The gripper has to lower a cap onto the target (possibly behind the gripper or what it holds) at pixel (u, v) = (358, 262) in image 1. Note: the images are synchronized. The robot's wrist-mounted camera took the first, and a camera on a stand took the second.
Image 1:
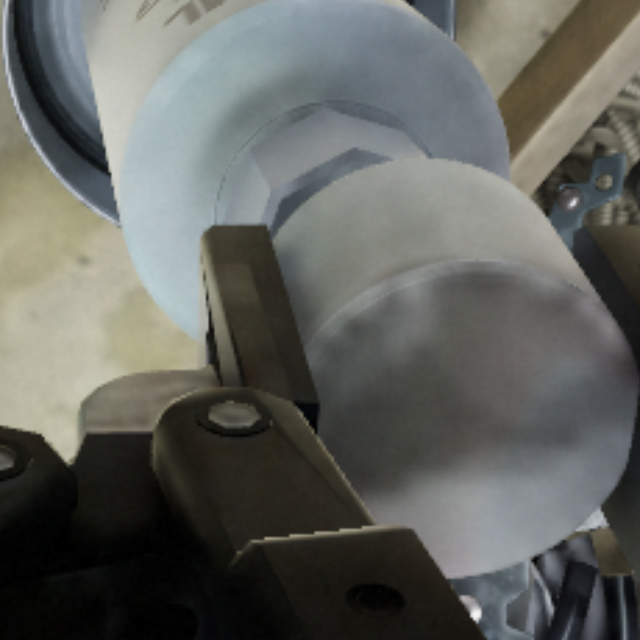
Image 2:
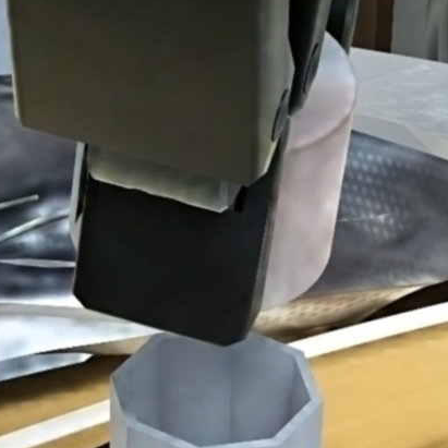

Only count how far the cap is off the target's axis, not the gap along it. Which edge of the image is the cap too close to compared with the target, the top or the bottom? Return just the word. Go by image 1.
top

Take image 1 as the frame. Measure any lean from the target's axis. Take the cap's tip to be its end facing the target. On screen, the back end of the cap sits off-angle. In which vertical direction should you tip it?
Up

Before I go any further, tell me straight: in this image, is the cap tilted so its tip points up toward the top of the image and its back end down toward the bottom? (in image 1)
Yes
